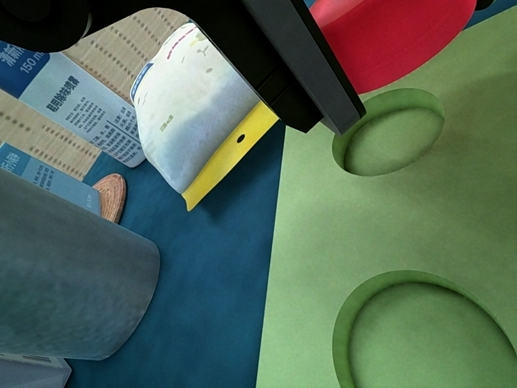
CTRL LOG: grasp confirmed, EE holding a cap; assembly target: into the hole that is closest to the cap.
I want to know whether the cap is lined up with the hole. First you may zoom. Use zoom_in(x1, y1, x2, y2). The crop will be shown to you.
zoom_in(207, 0, 517, 310)
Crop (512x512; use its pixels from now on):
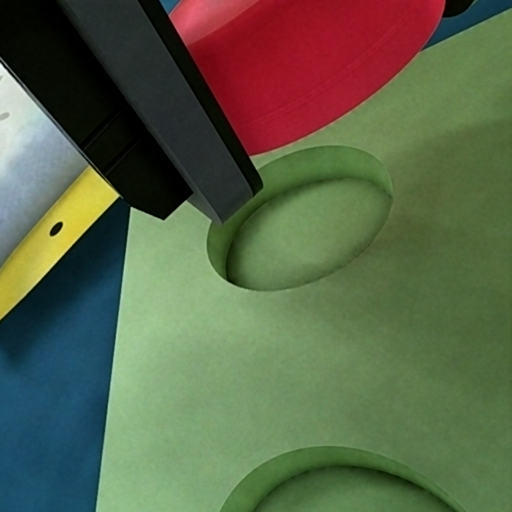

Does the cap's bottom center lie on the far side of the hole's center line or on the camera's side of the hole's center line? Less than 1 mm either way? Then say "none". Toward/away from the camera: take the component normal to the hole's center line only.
Camera's side

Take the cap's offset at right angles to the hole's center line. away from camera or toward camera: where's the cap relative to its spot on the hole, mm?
toward camera, 4 mm

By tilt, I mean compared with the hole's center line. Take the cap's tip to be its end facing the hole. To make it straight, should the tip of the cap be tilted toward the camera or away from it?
The tip should be tilted 8° away from the camera.

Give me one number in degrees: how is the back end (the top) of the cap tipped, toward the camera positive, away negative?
-8°

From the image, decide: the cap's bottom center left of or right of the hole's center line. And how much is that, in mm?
Right, 10 mm

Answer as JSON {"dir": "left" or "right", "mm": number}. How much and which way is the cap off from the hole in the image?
{"dir": "right", "mm": 10}

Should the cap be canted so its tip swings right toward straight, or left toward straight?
Left

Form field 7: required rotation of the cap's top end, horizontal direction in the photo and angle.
Right, 3°
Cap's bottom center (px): [303, 73]
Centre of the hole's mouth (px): [288, 215]
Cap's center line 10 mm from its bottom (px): [269, 4]
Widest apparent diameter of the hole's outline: 199 px
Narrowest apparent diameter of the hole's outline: 126 px
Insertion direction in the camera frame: [0.61, 0.48, 0.62]
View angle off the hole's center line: 45°
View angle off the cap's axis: 66°
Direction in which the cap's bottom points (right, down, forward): [0.65, 0.57, 0.50]
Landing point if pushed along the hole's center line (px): [354, 201]
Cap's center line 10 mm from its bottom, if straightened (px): [276, 4]
